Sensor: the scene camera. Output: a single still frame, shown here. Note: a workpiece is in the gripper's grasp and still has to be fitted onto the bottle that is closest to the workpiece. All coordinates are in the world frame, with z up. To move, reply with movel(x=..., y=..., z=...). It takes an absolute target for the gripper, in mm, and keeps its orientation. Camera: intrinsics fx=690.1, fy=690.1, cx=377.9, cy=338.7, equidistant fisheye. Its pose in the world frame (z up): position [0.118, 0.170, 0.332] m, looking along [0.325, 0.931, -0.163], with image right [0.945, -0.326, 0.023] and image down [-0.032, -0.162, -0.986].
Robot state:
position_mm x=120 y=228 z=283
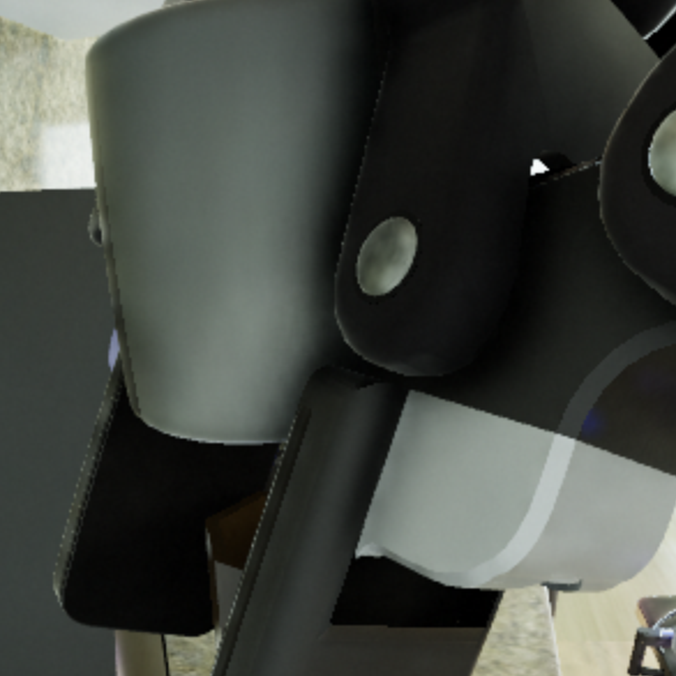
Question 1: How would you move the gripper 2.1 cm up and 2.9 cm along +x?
movel(x=149, y=228, z=304)
